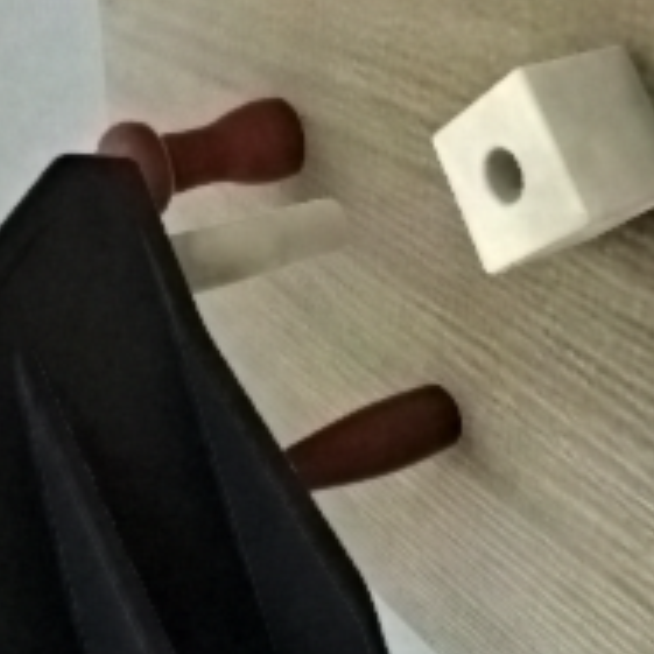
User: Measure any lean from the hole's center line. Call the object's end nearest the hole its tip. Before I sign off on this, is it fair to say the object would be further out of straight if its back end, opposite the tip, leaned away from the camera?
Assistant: No
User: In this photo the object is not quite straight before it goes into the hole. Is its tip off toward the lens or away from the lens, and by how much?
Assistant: Away from the lens, 14°
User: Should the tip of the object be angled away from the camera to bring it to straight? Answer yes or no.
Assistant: no
